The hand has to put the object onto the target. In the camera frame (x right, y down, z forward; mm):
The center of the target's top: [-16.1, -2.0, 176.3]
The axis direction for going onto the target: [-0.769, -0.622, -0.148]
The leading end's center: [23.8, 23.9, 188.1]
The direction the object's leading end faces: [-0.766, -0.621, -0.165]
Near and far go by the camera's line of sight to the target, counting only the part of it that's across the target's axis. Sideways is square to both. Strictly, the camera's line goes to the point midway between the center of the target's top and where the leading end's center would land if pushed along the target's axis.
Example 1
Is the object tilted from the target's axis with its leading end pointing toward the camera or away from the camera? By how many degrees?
toward, 1.0 degrees

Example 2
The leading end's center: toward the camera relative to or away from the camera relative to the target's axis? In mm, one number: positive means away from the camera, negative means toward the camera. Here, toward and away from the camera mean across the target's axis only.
4.4

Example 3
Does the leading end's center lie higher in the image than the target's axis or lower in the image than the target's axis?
higher
